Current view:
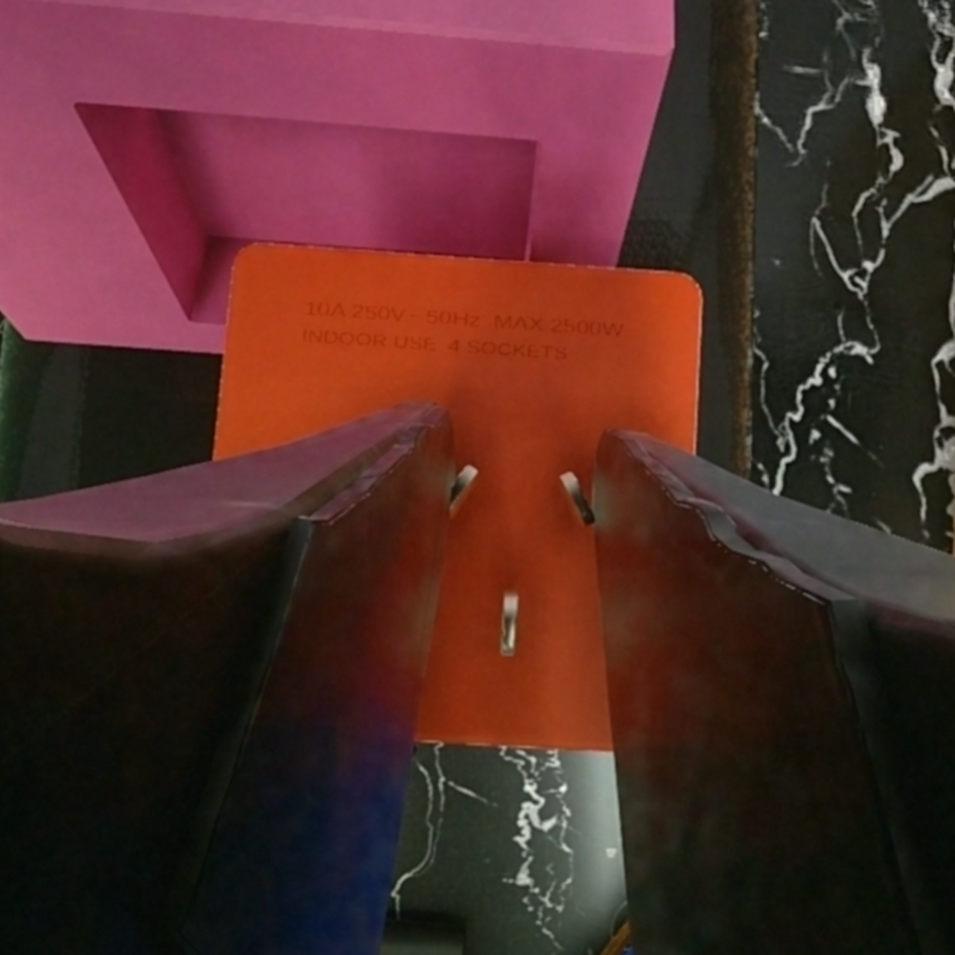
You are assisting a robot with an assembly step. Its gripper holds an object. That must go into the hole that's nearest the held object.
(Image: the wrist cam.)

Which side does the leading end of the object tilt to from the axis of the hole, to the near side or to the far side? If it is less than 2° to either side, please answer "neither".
Near side

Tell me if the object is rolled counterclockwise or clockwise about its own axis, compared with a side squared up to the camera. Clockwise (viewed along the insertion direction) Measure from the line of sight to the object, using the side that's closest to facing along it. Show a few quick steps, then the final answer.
Across its leading end, its midline runs from [288, 294] to [663, 320]
Square to the camera, that would run from [287, 292] to [661, 322]
So it's rolled about 3° counterclockwise
Final answer: Counterclockwise

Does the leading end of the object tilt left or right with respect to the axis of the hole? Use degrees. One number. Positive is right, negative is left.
-2
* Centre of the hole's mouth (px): [336, 246]
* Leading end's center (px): [477, 307]
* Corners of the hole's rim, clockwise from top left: [70, 101], [542, 140], [519, 346], [189, 322]
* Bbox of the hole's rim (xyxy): [70, 101, 542, 346]
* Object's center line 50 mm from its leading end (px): [453, 631]
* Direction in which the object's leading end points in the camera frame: [0.06, -0.99, 0.11]
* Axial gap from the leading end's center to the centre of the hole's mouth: 8.8 mm
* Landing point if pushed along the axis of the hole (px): [480, 259]
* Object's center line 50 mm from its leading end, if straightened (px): [451, 626]
